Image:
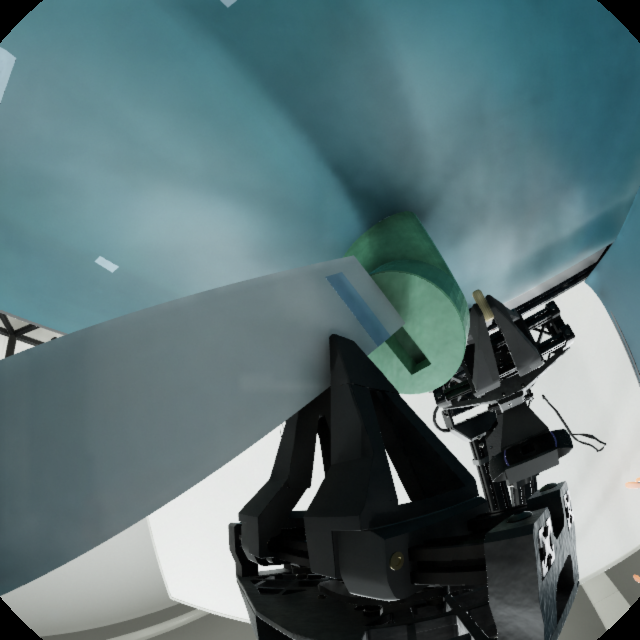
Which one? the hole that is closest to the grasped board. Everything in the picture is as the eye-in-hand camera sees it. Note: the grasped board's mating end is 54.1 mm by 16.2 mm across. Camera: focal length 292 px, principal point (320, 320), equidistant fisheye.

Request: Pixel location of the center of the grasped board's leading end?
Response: (371, 295)

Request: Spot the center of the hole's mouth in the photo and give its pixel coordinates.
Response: (396, 338)

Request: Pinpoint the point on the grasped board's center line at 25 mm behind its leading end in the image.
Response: (351, 305)

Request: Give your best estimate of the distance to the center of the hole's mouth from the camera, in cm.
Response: 19.7 cm

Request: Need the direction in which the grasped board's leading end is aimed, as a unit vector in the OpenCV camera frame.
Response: [0.59, -0.28, 0.76]

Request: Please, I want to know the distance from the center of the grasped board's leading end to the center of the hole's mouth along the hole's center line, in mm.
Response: 3

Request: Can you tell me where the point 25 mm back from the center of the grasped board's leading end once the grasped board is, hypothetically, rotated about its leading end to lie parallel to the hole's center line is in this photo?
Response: (354, 309)

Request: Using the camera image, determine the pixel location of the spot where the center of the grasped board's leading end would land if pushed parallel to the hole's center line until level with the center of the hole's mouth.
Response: (373, 294)

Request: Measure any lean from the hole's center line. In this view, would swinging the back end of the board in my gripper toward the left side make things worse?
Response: Yes

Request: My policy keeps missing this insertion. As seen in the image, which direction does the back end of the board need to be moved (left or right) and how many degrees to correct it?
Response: Right, 5 degrees

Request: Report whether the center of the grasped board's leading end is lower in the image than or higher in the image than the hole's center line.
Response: Higher

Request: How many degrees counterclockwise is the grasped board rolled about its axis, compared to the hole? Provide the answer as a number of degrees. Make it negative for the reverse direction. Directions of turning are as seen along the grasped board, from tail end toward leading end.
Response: 1

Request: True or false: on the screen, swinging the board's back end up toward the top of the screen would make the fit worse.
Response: True

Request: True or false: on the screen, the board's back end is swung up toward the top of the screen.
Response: True

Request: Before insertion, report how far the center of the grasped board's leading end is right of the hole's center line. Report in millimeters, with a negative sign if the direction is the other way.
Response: -20

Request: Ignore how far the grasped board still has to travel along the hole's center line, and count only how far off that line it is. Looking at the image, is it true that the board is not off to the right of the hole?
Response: Yes
